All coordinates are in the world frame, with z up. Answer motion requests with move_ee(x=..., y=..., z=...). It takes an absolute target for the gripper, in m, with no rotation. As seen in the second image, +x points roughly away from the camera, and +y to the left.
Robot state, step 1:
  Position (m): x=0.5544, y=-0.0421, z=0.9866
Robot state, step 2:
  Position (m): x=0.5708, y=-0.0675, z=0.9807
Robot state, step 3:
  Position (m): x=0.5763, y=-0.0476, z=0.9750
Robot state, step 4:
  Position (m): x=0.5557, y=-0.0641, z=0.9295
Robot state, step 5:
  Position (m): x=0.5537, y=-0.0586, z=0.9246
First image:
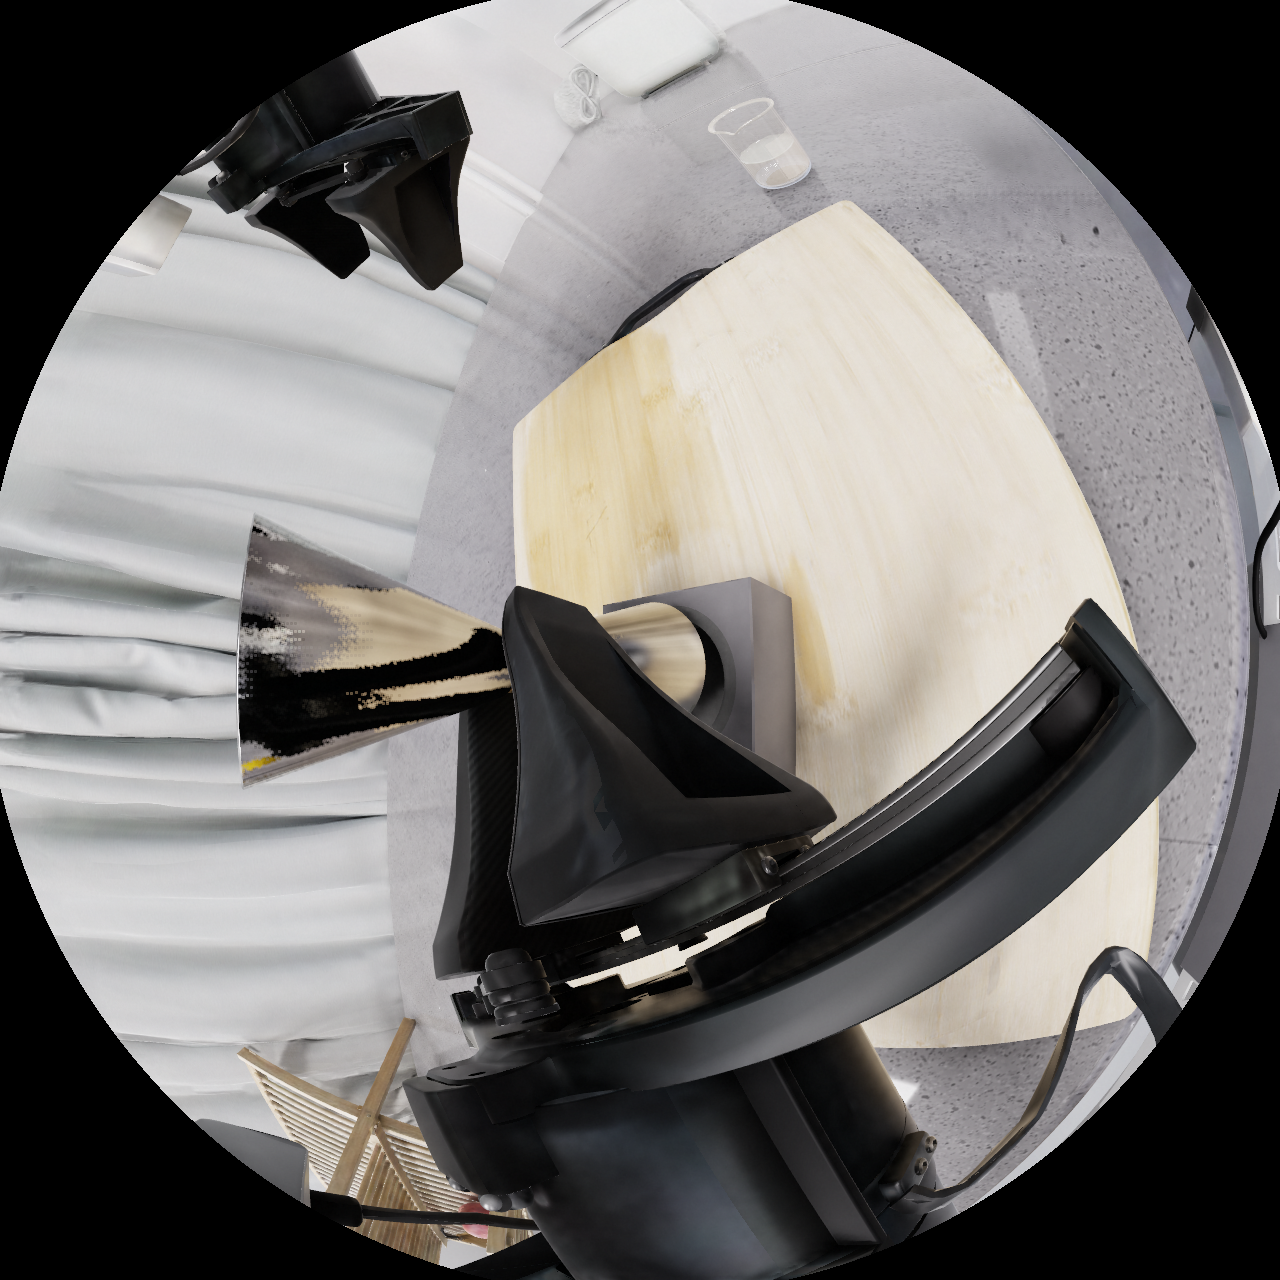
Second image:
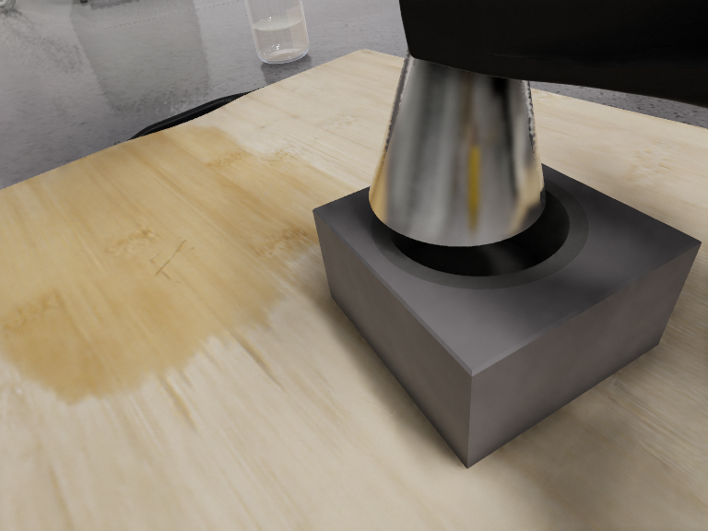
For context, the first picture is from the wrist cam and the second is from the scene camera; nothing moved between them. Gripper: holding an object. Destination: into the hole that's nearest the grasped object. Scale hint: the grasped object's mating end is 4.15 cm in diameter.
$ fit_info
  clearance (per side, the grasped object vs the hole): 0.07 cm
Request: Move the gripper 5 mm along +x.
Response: move_ee(x=0.5587, y=-0.0586, z=0.9246)
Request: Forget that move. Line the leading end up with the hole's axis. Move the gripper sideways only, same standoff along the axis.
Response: move_ee(x=0.5514, y=-0.0634, z=0.9246)
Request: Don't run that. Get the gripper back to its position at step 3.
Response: move_ee(x=0.5763, y=-0.0476, z=0.9750)
